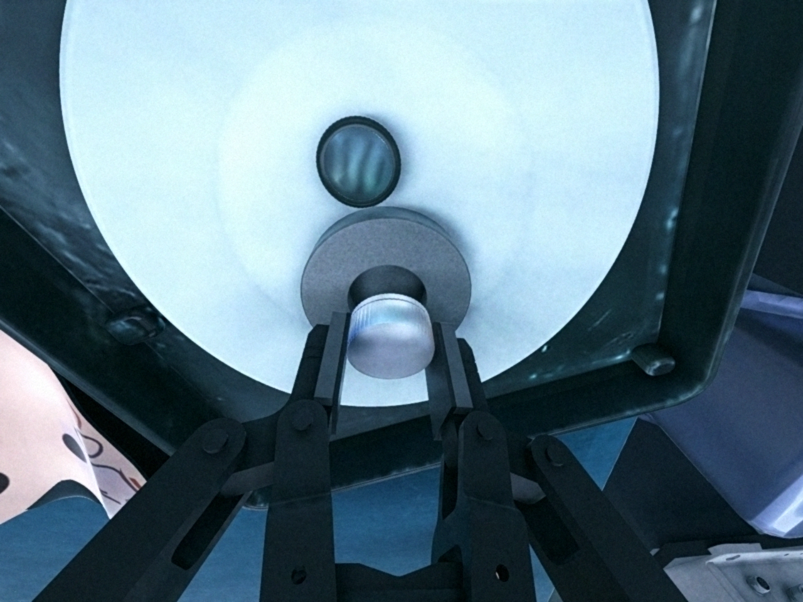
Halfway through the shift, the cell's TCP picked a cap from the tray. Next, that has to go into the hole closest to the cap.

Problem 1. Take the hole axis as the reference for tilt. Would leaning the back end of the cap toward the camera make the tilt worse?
No
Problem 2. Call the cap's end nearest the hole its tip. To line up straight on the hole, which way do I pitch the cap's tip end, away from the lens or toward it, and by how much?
Away from the lens, 10°
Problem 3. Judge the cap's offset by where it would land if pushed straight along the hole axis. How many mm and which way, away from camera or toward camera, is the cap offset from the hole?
1.3 mm away from the camera.
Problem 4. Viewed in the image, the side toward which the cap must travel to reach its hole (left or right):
Left
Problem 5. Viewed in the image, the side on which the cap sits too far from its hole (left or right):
Right
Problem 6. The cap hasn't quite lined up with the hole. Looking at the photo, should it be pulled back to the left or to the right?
It should be pulled back to the left.
